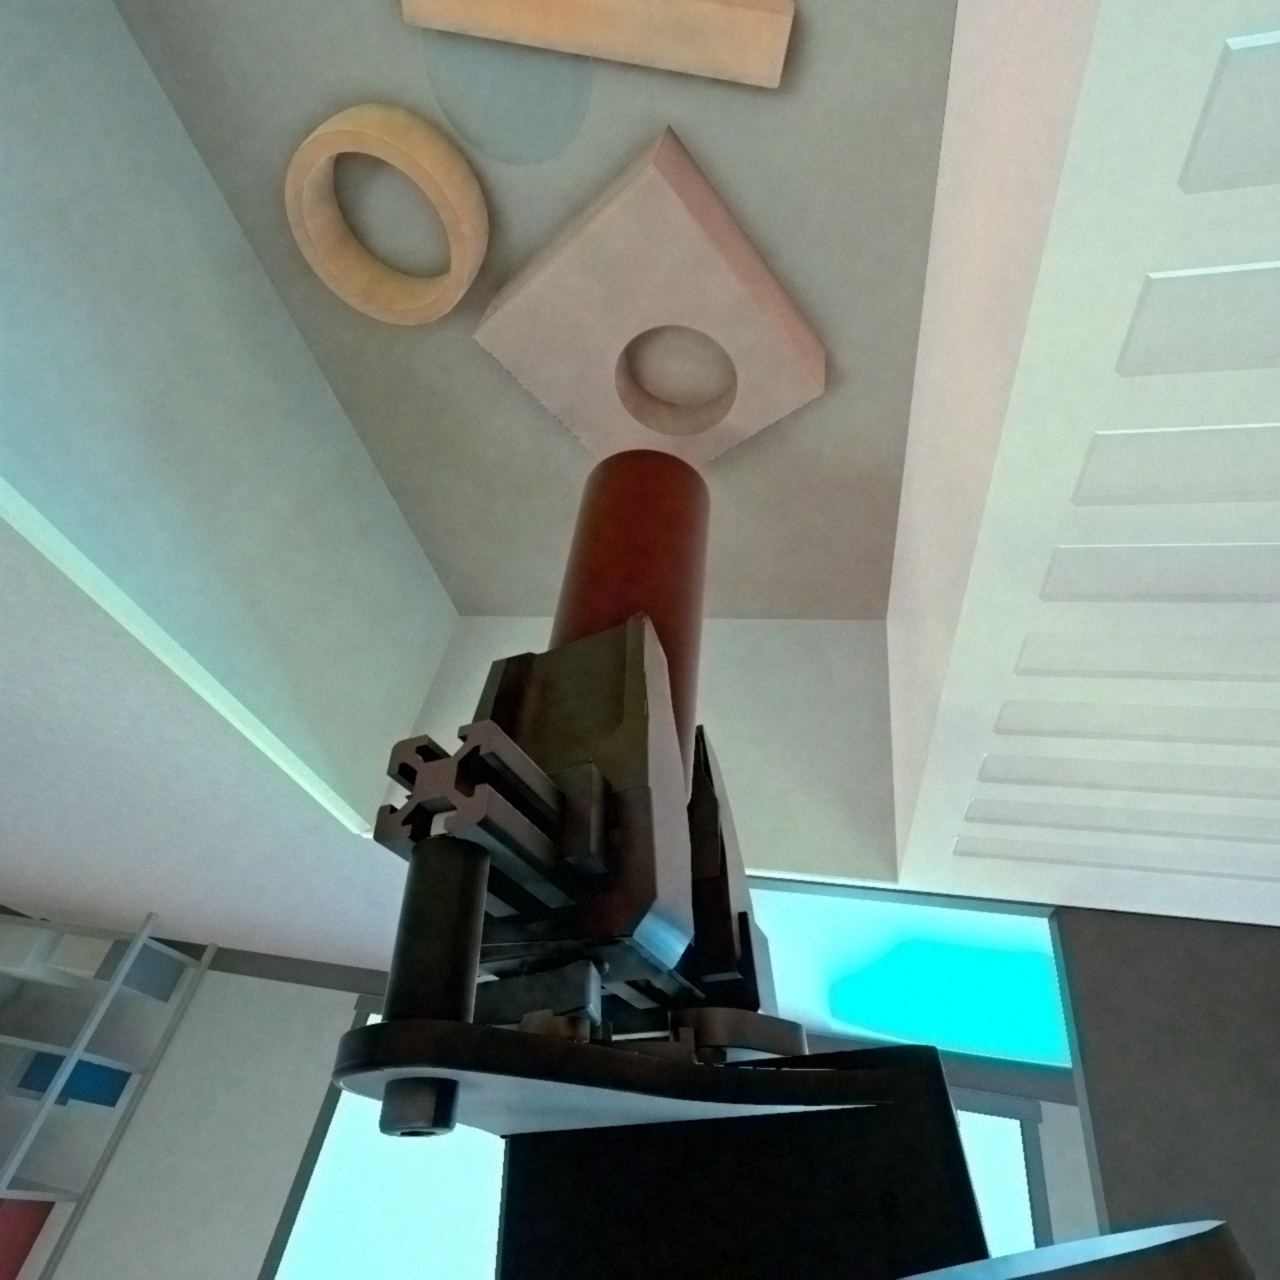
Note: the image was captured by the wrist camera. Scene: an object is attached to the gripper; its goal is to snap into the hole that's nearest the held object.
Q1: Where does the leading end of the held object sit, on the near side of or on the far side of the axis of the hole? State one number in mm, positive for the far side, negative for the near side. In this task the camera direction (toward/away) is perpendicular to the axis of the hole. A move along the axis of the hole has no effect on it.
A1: 7.0
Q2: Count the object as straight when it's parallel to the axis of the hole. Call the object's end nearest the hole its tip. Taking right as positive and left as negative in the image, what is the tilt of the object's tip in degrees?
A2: -4°
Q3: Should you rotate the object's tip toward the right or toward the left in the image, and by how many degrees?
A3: Toward the right, 4°
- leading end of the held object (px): (647, 499)
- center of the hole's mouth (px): (675, 384)
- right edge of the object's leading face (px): (709, 512)
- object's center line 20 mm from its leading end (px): (636, 569)
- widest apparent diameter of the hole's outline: 124 px
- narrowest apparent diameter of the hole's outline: 109 px
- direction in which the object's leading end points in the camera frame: [0.11, -0.80, 0.59]
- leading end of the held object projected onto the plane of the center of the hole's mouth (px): (669, 409)
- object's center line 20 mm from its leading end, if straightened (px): (630, 567)
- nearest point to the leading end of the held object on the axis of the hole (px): (653, 474)
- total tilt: 4°
